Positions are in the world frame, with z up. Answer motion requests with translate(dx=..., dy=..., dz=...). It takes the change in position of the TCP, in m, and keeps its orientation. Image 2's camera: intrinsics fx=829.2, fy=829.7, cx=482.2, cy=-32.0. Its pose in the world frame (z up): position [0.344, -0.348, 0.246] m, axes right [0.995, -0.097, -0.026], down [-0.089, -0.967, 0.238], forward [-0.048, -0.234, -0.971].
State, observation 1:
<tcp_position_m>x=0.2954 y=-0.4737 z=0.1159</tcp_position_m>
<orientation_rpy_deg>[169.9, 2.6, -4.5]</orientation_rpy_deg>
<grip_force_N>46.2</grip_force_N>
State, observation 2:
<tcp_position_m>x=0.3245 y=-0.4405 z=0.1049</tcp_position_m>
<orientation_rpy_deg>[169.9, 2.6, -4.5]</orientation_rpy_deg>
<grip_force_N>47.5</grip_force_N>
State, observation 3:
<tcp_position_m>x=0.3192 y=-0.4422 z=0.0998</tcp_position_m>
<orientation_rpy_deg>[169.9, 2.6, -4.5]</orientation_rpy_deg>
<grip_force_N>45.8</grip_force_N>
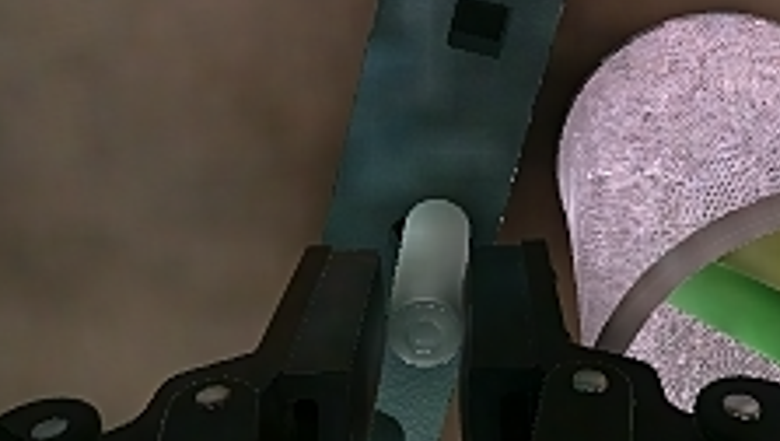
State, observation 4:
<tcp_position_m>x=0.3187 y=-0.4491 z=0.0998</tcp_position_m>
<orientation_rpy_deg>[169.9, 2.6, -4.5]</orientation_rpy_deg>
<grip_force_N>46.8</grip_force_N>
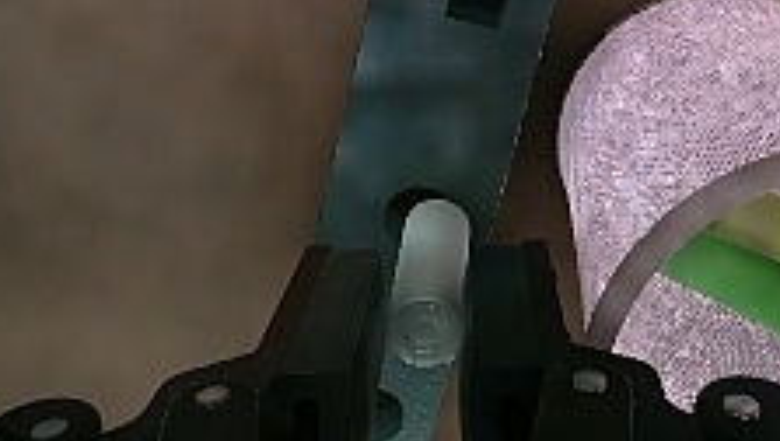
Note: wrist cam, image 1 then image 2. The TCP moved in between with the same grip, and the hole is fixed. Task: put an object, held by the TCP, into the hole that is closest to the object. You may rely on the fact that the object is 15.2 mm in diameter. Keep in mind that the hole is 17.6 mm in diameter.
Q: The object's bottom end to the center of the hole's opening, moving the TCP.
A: translate(dx=-0.0042, dy=0.0006, dz=-0.0026)
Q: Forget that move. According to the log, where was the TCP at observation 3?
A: x=0.3192 y=-0.4422 z=0.0998
